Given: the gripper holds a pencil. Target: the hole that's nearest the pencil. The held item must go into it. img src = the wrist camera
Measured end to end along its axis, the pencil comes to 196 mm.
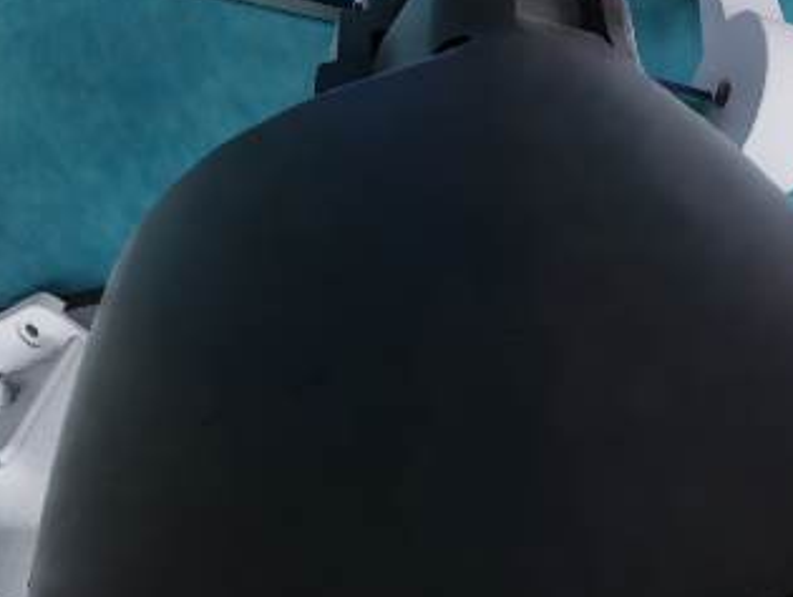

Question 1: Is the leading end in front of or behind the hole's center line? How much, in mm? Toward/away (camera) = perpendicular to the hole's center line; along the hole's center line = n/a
2.5 mm behind
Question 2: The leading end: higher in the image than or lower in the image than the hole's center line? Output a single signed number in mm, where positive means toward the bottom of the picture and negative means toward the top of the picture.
4.7
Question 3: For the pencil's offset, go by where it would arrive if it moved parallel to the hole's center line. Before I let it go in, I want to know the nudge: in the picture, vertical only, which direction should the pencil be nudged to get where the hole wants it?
Up
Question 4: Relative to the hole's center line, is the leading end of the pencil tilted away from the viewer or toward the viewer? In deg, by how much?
9.4° away
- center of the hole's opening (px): [722, 93]
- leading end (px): [706, 105]
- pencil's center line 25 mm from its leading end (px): [635, 86]
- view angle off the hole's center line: 65.8°
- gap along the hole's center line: 3.0 mm
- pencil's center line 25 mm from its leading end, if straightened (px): [630, 85]
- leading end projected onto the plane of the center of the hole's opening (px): [715, 107]
